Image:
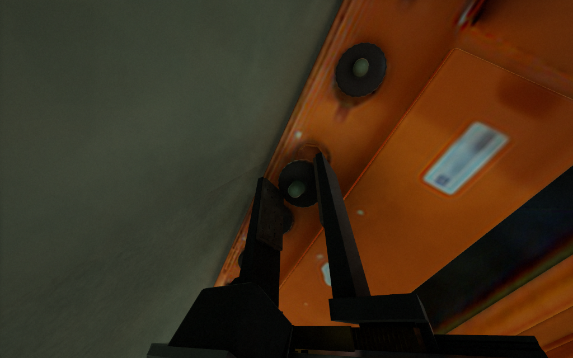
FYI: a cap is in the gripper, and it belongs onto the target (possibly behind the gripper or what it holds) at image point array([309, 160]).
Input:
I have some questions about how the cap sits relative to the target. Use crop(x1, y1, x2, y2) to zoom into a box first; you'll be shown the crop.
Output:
crop(240, 120, 350, 230)
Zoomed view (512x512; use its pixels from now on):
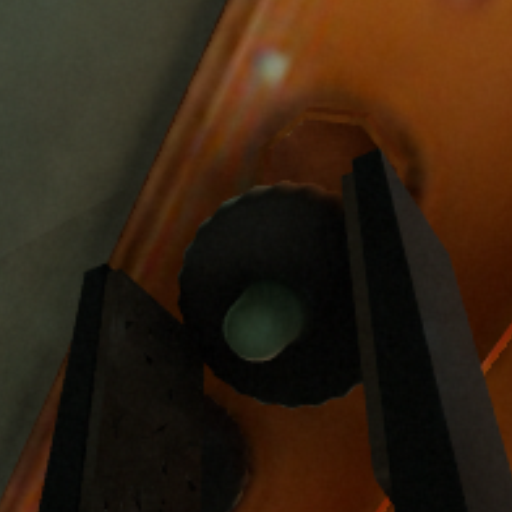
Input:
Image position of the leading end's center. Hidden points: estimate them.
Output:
(295, 288)
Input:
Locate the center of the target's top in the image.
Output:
(326, 187)
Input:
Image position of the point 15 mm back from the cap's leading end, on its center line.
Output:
(268, 315)
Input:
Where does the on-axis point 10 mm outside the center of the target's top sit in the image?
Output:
(315, 199)
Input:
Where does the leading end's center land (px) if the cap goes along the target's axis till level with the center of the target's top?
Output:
(333, 234)
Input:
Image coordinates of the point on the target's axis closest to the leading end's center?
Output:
(285, 233)
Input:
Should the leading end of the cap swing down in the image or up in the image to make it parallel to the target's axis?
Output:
Up
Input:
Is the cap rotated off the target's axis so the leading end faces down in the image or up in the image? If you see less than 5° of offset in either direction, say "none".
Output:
none
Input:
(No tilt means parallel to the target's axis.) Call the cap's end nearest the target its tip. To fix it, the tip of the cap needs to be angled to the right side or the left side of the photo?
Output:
It needs to be angled to the left side.
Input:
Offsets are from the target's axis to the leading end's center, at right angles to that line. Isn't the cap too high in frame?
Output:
No
